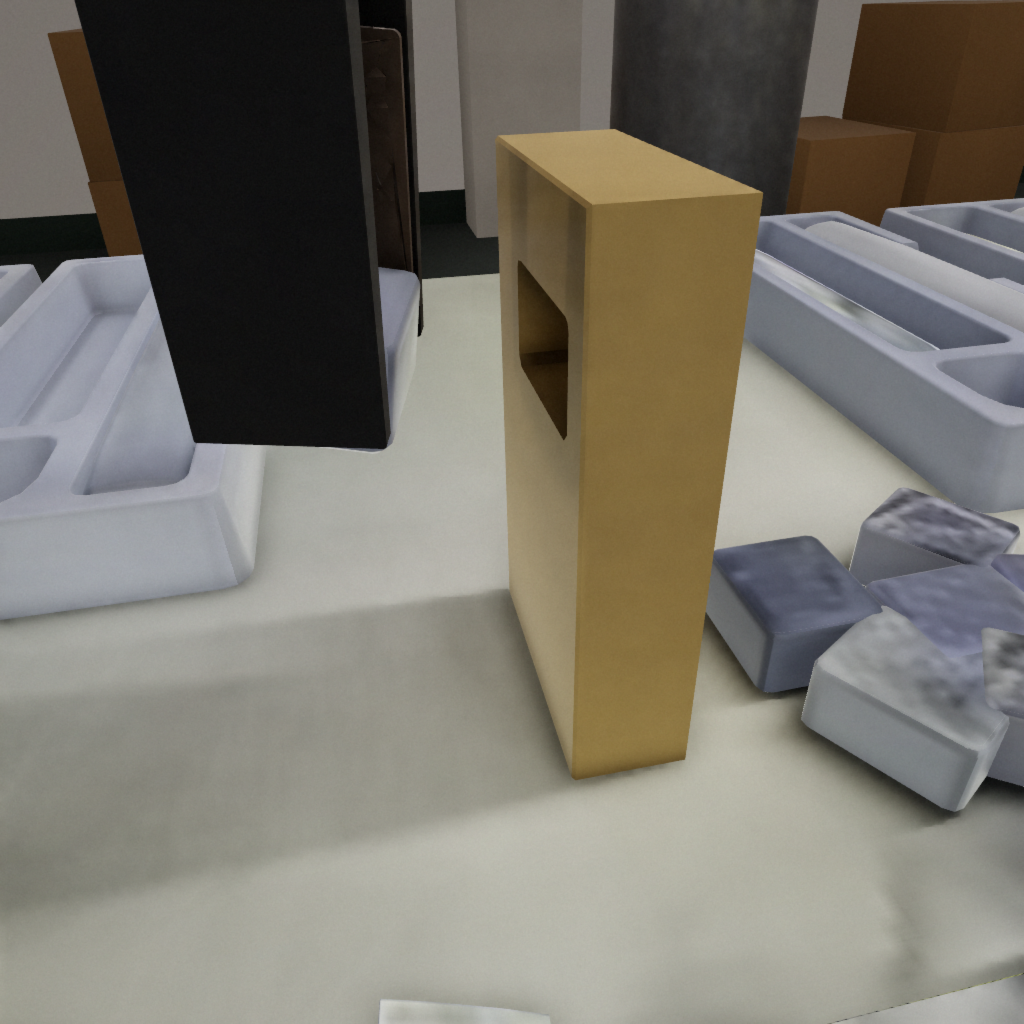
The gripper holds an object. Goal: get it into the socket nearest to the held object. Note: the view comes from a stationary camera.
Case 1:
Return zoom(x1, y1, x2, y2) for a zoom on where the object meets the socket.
zoom(290, 220, 690, 620)
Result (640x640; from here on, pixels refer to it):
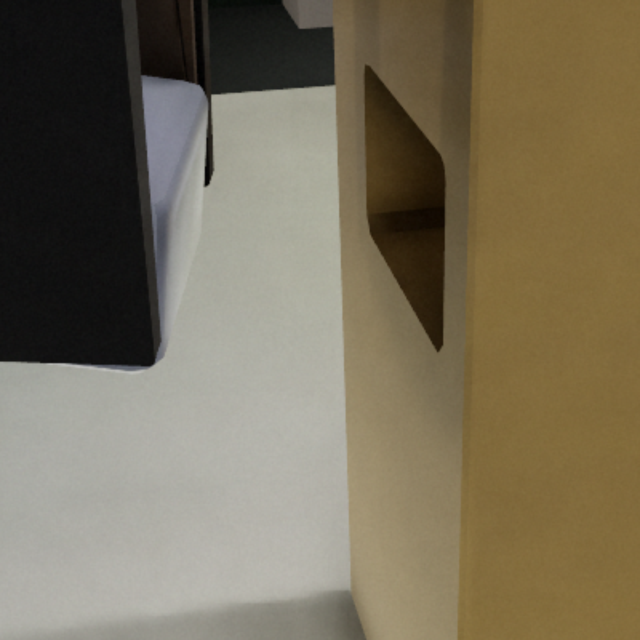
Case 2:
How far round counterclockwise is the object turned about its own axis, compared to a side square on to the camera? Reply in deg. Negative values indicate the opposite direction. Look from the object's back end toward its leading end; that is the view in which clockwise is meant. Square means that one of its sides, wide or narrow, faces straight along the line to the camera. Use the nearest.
-25.4
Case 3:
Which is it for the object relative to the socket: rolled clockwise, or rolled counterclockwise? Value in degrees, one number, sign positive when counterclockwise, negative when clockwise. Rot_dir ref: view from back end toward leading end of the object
-3.5
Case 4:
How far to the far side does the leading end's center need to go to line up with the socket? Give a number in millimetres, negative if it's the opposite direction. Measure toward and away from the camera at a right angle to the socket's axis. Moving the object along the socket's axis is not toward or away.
4.5
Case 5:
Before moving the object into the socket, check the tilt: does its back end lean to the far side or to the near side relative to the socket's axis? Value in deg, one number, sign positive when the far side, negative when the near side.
9.2
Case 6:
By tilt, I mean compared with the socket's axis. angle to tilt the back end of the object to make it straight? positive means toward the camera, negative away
+9.2°
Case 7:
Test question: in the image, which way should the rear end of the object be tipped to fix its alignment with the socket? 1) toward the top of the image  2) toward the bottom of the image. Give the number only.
2
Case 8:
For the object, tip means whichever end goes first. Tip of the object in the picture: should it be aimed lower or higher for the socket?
higher
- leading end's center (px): (187, 222)
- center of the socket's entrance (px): (400, 200)
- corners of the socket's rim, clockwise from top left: (363, 58), (445, 161), (442, 362), (366, 228)
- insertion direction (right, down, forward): [0.98, -0.13, 0.16]
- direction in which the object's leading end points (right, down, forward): [0.99, 0.12, 0.05]
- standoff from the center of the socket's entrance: 22.0 mm
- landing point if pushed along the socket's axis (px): (410, 200)
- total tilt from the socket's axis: 15.6 deg
